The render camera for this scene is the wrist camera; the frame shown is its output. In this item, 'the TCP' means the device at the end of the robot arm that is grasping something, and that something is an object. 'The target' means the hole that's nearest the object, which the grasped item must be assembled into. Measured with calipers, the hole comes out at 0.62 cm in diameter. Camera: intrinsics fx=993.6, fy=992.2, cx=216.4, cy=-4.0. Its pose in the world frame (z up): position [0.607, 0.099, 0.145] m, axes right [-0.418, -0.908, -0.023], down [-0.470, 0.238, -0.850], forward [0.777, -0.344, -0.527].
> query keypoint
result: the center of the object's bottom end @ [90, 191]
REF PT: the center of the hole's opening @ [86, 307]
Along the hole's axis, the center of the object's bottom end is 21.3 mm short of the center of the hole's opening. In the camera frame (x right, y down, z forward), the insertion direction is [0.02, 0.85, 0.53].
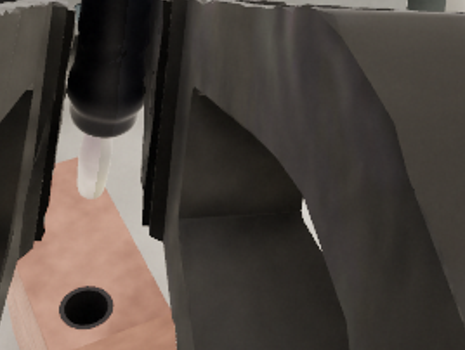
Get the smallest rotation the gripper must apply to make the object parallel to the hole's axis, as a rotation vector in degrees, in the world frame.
[-5, 11, 0]
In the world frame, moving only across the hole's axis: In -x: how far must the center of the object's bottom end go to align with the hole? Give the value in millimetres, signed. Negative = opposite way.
-0.7
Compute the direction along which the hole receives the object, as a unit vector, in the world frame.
[0.00, 0.00, -1.00]
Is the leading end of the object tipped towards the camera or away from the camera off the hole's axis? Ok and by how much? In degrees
away, 10°
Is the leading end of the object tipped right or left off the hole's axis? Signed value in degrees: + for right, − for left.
-8
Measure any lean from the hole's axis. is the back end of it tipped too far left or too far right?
right
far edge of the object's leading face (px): [89, 180]
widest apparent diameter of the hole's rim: 45 px
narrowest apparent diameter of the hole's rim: 34 px
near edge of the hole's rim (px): [88, 324]
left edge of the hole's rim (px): [63, 311]
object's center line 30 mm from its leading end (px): [108, 18]
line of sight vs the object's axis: 39°
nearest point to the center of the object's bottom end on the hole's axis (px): [70, 193]
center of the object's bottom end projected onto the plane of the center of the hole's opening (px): [104, 305]
